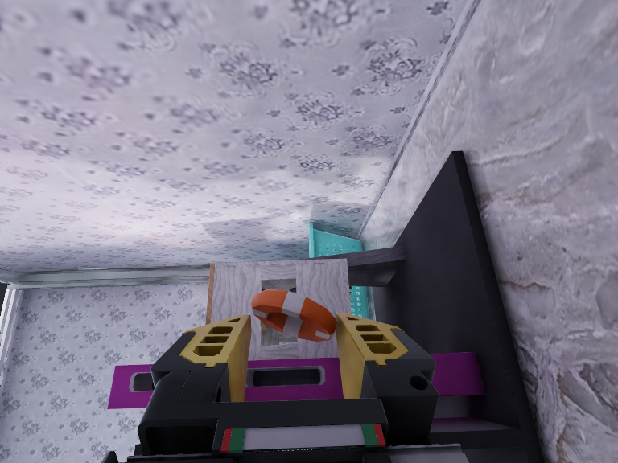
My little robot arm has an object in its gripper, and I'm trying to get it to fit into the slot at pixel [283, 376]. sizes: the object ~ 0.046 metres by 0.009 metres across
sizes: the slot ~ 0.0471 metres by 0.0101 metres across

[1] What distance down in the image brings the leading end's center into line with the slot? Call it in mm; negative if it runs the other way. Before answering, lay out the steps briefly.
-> Leading end at [292, 328], slot at [283, 376]
Gap along the axis ≈ 23.3 mm
Pushed straight in, it lands at [294, 334]
Its miss has a component of 42.2 px up in the image
Scale that way ≈ 1.65 px/mm
Offset = 42.2 / 1.65 = 25.6 mm
So: 25.6
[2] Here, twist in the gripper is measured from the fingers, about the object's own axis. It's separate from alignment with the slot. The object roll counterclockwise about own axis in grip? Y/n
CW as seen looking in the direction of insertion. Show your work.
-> Across its leading end, its midline runs from [279, 324] to [306, 333]
Square in the fingers, that would run from [278, 329] to [307, 328]
So it's rolled about 20° clockwise
So: No
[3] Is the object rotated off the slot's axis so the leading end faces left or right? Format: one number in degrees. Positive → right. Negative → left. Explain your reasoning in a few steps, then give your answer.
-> Leading end at [292, 328]
30 mm back along its center line: [293, 312]
If it were straight, that would be at [290, 319]
The difference has a component of 3.3 px right
At about 1.93 px/mm, that's 3.3 / 1.93 = 1.7 mm
Its rear end leans asin(1.7 / 30) = 3° that way, so its leading end points left
So: -3
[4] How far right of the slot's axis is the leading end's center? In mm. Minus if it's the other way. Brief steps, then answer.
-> Leading end at [292, 328], slot at [283, 376]
Gap along the axis ≈ 23.3 mm
Pushed straight in, it lands at [294, 334]
Its miss has a component of 10.1 px right
Scale that way ≈ 1.56 px/mm
Offset = 10.1 / 1.56 = 6.5 mm
So: 6.5
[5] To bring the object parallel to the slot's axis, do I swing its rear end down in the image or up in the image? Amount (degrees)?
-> 7 degrees down
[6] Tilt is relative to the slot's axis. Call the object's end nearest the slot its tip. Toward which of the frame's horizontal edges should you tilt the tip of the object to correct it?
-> Toward the top edge
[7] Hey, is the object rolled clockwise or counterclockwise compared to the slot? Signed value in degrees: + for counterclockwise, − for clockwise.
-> -20
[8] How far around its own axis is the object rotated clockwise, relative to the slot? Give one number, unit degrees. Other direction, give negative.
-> 20
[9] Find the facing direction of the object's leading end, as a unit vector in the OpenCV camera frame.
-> [-0.05, 0.53, 0.85]
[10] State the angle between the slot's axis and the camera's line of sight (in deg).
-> 4
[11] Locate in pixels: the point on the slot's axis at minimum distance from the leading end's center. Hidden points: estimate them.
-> [280, 375]
